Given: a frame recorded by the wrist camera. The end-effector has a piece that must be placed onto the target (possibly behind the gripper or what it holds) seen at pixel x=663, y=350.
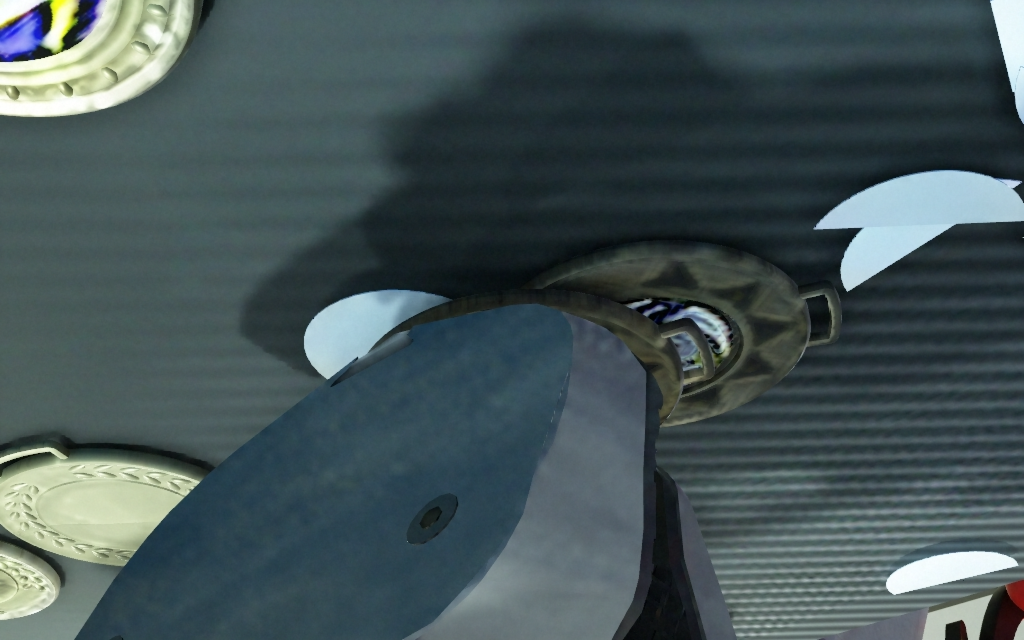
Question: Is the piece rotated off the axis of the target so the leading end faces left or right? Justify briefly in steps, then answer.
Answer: Leading end at (533, 382)
10 mm back along its center line: (539, 458)
If it were straight, that would be at (537, 459)
The difference has a component of 2.9 px right
At about 9.01 px/mm, that's 2.9 / 9.01 = 0.3 mm
Its back end leans asin(0.3 / 10) = 2° that way, so its leading end points left
Answer: Left
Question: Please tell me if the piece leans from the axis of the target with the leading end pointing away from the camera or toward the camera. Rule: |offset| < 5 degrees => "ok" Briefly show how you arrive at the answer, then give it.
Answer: If it were straight, the piece would be seen about 59° from end-on
It's seen about 57° from end-on
Its back end leans 59 - 57 = 2° toward the camera, so its leading end points away from the camera
Answer: ok
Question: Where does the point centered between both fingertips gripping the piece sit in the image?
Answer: (499, 391)
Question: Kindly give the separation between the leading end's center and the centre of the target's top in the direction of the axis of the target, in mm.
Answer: 3.2 mm
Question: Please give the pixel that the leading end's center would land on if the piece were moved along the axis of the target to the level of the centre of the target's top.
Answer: (532, 359)
